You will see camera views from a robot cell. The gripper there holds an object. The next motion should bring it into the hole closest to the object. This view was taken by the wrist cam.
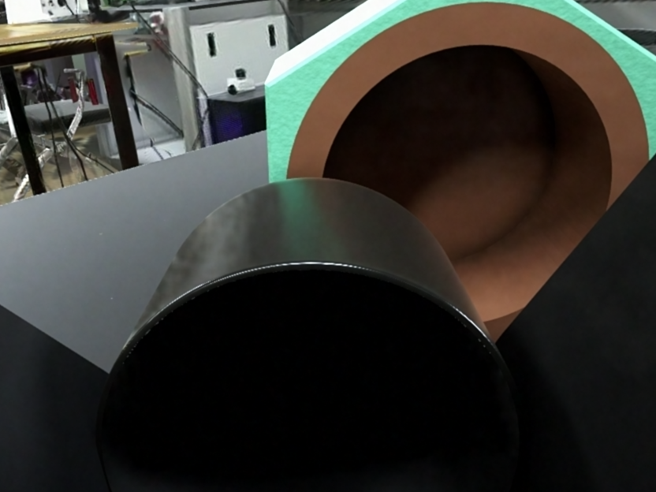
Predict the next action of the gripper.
Move the object 32.2 mm right and 8.5 mm closer to the camera. Then guide it straight in.
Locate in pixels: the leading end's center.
(311, 286)
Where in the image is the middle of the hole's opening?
(464, 198)
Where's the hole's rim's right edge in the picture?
(611, 159)
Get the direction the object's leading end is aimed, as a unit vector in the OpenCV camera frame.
[0.01, -0.43, 0.90]
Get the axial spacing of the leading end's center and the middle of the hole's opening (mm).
2.6 mm
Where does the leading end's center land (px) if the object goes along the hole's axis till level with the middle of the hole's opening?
(311, 281)
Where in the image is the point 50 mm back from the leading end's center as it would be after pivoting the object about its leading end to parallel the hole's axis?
(308, 453)
